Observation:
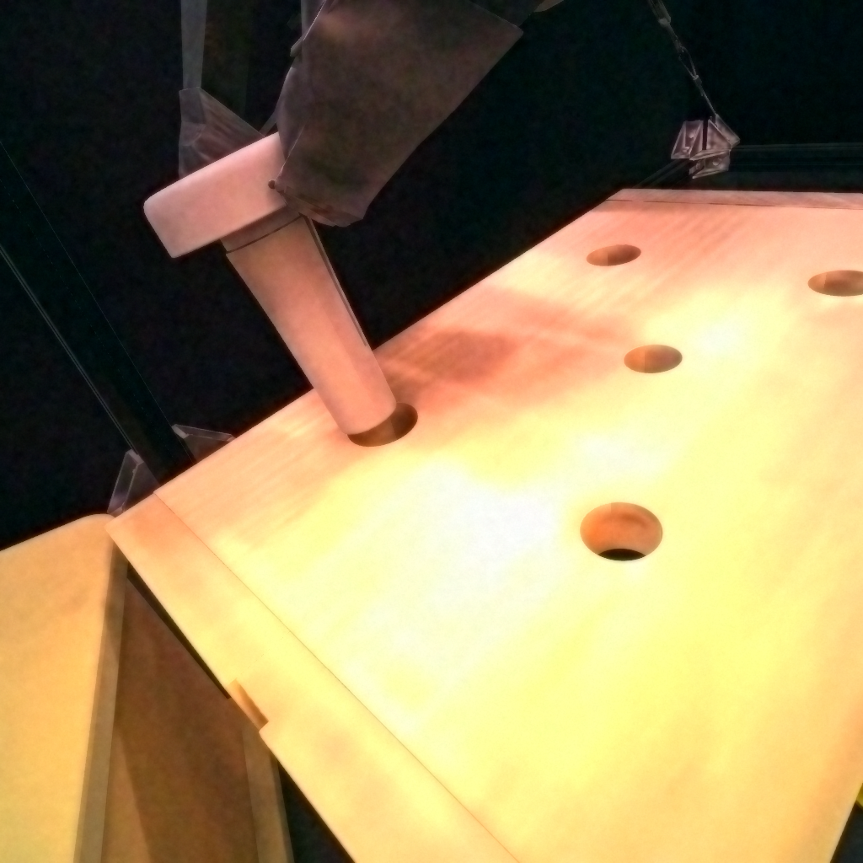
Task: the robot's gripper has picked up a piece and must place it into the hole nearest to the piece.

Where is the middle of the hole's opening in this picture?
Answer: (382, 423)
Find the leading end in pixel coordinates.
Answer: (368, 416)
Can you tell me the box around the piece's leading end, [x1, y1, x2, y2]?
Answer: [341, 398, 397, 435]
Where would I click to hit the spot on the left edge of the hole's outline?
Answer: (347, 435)
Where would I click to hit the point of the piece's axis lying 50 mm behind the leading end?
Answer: (244, 193)
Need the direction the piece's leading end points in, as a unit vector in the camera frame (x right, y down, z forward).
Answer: [0.40, 0.79, 0.47]
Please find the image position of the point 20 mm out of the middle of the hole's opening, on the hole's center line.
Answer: (355, 345)
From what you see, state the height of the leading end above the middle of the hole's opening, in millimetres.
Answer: 3 mm
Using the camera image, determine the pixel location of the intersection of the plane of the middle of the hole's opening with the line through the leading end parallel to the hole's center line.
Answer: (373, 428)
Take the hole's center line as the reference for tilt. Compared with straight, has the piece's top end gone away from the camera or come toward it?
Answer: Away
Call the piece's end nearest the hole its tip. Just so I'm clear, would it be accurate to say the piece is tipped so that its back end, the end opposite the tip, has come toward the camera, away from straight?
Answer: No
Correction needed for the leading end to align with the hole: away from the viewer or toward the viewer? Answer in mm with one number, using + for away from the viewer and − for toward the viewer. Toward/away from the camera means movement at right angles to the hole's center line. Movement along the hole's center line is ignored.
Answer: 1
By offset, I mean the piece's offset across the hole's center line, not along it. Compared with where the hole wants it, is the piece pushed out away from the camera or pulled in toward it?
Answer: Pulled in
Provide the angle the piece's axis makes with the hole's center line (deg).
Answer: 12°
